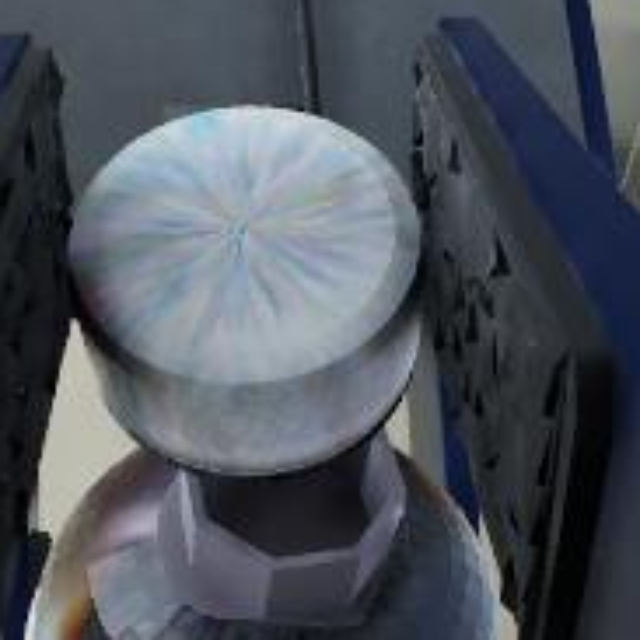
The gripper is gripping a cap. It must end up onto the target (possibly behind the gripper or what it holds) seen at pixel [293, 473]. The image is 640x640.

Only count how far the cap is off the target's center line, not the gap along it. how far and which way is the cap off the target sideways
6.3 mm left
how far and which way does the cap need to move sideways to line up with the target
6.3 mm right
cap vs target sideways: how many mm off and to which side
6.3 mm, left
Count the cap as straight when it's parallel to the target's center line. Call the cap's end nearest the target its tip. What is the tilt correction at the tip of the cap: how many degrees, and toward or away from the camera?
7° toward the camera
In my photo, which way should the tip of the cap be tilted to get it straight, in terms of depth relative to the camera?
Toward the camera
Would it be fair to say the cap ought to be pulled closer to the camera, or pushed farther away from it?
pushed
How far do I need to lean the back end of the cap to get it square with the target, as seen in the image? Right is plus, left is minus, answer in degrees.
6°
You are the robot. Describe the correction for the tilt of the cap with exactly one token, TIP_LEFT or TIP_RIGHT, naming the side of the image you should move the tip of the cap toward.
TIP_LEFT
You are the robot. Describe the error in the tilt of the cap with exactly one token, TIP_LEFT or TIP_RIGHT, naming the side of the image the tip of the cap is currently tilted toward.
TIP_RIGHT
